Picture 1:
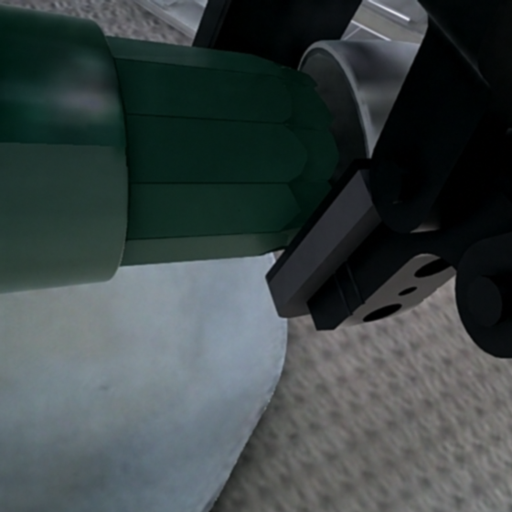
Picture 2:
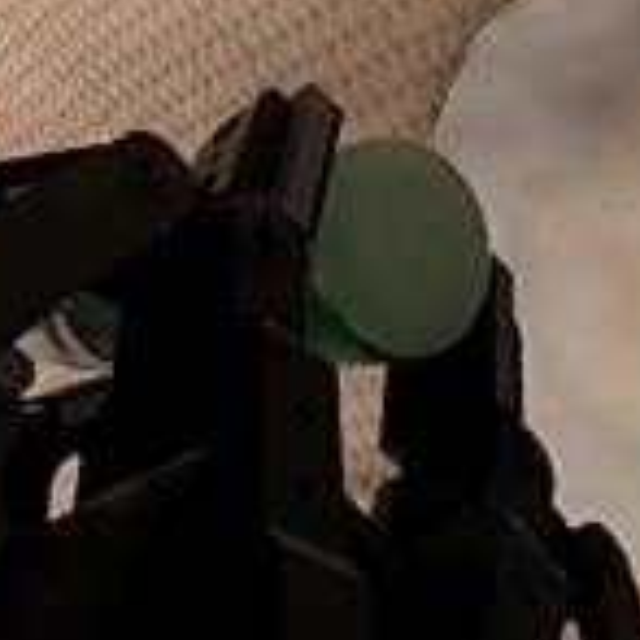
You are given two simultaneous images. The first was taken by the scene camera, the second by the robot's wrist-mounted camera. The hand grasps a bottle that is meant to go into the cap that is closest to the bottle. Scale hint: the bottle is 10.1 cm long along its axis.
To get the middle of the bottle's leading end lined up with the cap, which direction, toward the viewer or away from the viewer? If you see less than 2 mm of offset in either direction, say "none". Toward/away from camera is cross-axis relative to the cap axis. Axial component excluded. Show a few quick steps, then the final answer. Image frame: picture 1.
Picture 1: leading end at (298, 159), cap at (329, 154)
Picture 2: leading end at (134, 283), cap at (119, 286)
Let g be the gap along the axis, d the offset away from picture 1's camera, and s the offset downward in picture 1
s ≈ 0.1 mm
In picture 1 it looks 5.4 mm out along the axis: 0.94 g + 0.34 d = 5.4
In picture 2 it looks 0.0 mm across the axis (down is positive): 0.51 d - 0.86 s = 0.0
Solving: g = 5.7 mm, d = 0.2 mm
So: none
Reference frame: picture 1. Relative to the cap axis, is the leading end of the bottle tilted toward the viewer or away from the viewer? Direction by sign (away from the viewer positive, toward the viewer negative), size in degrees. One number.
+9
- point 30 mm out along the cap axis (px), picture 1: (147, 178)
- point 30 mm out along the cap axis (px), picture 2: (198, 267)
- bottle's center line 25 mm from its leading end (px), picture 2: (184, 276)
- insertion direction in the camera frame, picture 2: [-0.64, 0.20, 0.74]
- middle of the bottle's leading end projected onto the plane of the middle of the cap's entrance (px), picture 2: (120, 286)
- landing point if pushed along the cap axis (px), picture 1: (329, 155)
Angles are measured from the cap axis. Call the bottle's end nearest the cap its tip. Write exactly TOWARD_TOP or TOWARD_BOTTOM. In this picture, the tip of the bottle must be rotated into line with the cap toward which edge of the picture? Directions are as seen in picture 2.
TOWARD_BOTTOM
